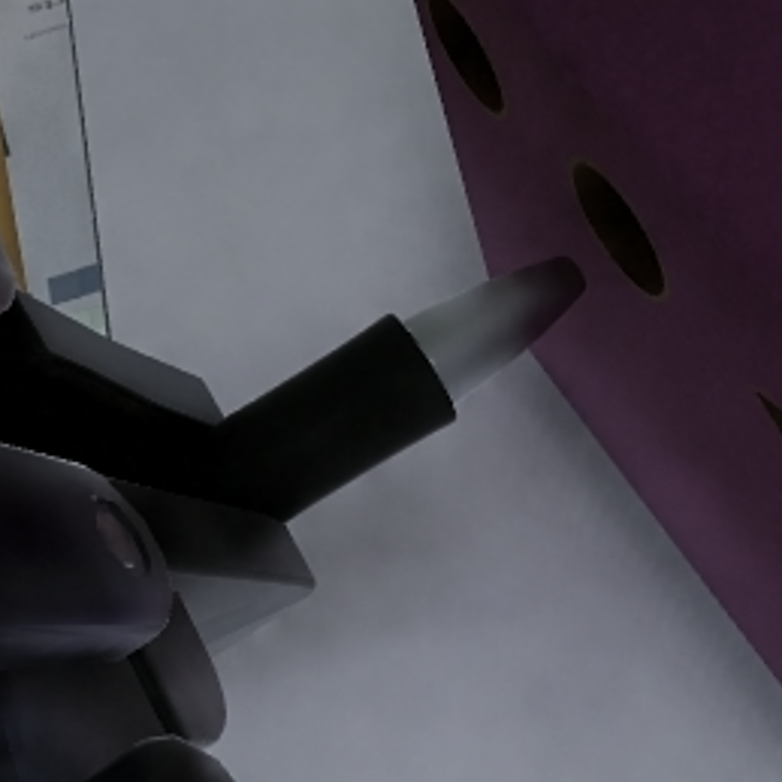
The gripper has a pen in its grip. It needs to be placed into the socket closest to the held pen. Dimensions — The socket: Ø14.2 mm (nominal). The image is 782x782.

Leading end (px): x=577, y=271
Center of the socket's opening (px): x=617, y=230
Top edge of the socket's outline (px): x=575, y=164
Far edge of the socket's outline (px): x=600, y=240
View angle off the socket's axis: 74.5°
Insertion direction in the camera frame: [0.85, -0.53, 0.03]
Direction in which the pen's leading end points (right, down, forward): [0.85, -0.52, 0.04]
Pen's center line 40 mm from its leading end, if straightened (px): x=214, y=496
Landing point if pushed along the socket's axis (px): x=615, y=247
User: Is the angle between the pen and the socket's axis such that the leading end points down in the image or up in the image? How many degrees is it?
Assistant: Down, 0.1°
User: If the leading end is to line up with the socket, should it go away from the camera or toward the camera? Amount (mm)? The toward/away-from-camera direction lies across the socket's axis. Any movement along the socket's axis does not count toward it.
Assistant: Toward, 3.6 mm
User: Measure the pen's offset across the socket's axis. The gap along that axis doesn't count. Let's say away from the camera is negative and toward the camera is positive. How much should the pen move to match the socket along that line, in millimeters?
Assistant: +3.6 mm
